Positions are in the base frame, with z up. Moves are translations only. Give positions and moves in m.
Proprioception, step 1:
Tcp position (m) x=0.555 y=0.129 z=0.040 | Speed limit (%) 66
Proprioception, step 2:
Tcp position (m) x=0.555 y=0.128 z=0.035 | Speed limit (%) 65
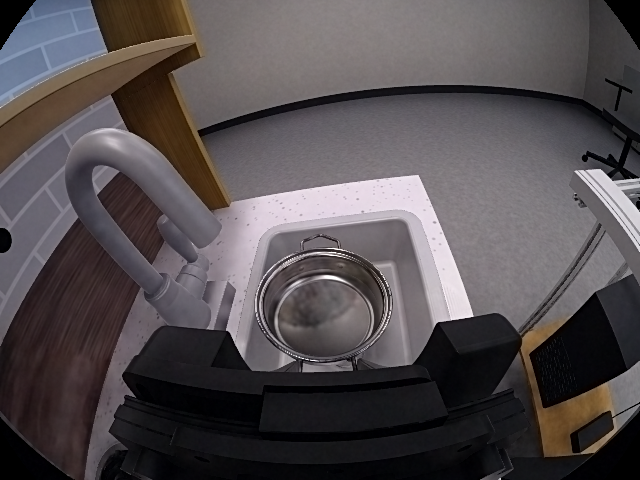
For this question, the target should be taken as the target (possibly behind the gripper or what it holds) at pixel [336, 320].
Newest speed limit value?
65%

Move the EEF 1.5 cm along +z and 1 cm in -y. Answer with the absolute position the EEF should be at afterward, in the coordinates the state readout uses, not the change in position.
x=0.555 y=0.118 z=0.050

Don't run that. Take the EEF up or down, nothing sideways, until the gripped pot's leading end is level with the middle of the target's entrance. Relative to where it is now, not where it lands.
x=0.000 y=0.000 z=-0.008

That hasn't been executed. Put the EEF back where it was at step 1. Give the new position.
x=0.555 y=0.129 z=0.040
